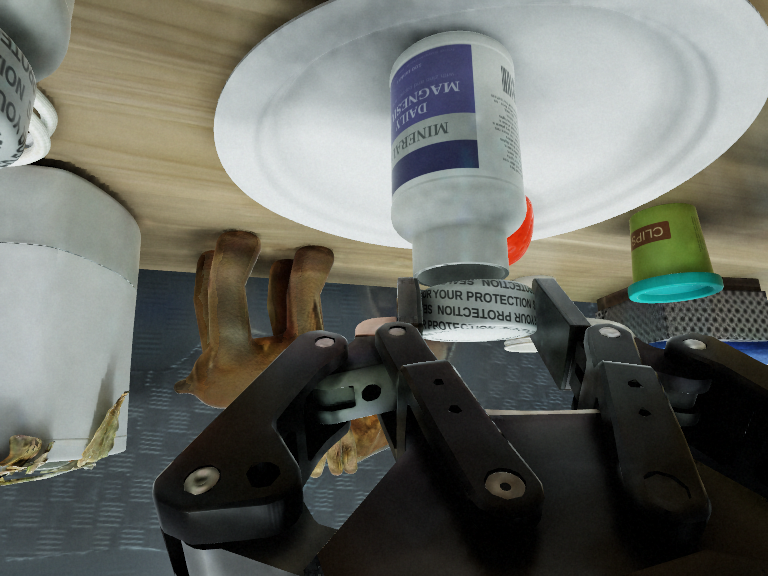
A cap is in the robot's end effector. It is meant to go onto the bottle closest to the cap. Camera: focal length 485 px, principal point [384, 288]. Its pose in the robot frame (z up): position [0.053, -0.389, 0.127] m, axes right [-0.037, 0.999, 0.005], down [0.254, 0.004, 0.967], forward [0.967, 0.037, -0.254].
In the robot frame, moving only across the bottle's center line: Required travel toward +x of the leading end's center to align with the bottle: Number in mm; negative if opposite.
-6.3

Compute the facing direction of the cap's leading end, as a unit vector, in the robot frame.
[-0.03, -0.01, -1.00]

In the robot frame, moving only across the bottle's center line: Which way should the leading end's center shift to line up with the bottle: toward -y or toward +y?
-y

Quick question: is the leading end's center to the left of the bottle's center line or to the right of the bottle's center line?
right

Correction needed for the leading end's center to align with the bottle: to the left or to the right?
left

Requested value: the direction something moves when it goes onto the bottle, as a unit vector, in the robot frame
[0.00, 0.00, -1.00]

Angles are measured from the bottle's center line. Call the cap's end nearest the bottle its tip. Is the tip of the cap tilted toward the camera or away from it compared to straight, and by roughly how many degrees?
Toward the camera, 1.6°

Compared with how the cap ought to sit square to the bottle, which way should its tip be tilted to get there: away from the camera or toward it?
Away from the camera

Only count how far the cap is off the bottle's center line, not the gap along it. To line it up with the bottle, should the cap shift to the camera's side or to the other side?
the camera's side

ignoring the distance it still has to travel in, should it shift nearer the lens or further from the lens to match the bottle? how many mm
nearer the lens, 7.4 mm

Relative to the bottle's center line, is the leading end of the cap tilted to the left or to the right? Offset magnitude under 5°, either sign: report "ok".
ok

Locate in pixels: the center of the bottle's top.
[460, 276]

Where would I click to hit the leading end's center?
[474, 291]

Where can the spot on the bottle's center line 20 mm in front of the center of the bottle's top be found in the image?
[463, 335]

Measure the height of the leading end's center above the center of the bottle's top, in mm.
3.5 mm

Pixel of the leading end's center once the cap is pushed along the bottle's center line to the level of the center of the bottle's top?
[473, 281]
